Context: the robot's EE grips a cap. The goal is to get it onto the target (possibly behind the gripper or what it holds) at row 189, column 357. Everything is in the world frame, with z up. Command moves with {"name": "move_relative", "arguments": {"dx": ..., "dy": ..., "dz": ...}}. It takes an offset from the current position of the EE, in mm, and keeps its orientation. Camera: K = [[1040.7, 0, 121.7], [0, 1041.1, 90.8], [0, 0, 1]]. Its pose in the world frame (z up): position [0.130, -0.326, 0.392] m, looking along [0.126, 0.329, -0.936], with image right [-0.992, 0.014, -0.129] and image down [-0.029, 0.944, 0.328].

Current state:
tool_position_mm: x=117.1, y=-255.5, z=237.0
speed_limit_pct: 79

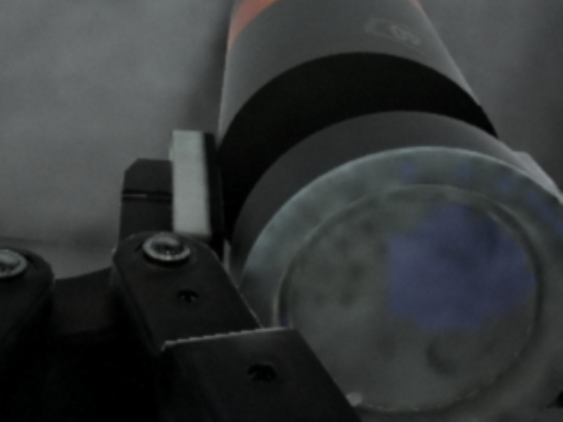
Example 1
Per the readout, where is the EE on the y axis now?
-255.5 mm
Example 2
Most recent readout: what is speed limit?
79%
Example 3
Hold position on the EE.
{"name": "move_relative", "arguments": {"dx": 0.0, "dy": 0.0, "dz": 0.0}}
